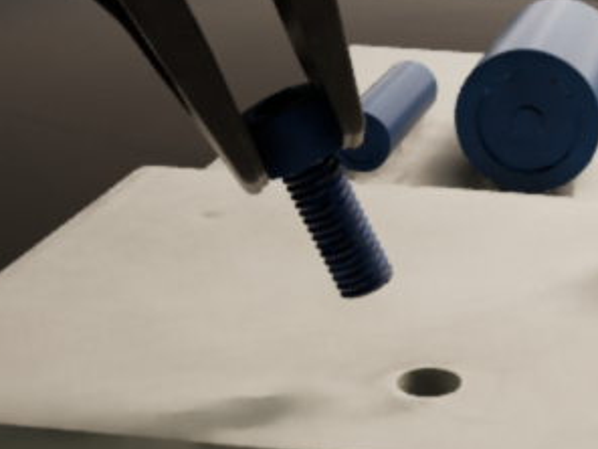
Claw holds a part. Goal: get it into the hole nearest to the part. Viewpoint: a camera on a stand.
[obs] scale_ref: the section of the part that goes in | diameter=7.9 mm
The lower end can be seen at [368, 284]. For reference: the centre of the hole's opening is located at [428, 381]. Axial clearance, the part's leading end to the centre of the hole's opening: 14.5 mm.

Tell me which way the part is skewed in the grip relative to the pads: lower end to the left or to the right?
right
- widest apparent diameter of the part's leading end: 59 px
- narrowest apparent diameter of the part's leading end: 21 px
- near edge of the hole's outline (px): [429, 396]
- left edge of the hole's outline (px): [395, 382]
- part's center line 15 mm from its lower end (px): [320, 189]
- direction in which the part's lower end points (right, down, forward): [0.37, 0.86, 0.36]
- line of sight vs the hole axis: 64 degrees
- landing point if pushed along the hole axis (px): [368, 381]
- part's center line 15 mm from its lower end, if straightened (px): [367, 178]
